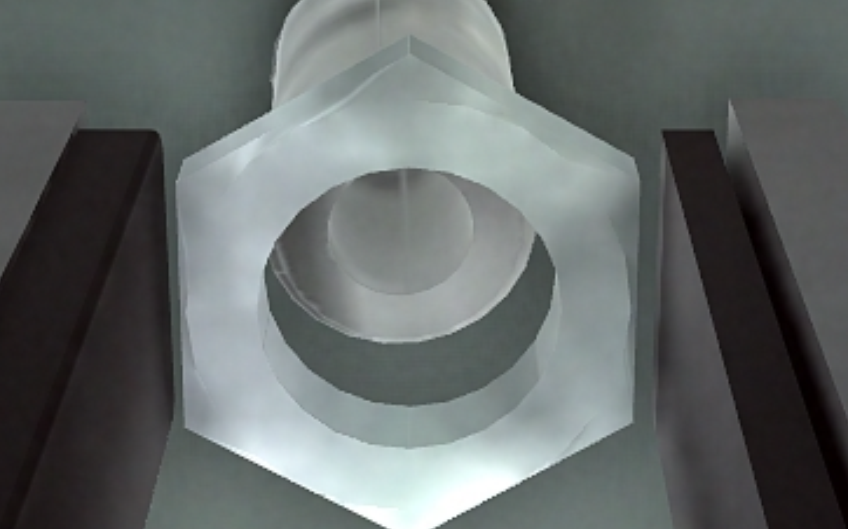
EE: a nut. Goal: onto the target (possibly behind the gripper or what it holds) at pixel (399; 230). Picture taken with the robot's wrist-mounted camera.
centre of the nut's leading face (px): (410, 274)
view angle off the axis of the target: 26°
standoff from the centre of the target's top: 1.9 mm
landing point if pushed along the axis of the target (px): (409, 251)
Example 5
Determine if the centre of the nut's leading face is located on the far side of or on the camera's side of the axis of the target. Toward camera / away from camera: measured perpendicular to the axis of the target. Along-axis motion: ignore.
far side
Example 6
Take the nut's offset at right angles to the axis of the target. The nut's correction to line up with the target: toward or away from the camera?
Toward
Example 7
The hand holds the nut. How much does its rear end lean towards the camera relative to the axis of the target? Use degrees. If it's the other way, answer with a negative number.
5
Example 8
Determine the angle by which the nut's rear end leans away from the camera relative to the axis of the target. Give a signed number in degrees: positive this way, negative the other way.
-5
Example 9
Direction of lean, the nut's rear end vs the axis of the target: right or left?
left
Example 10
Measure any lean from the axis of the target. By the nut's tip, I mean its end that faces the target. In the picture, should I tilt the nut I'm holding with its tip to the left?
Yes
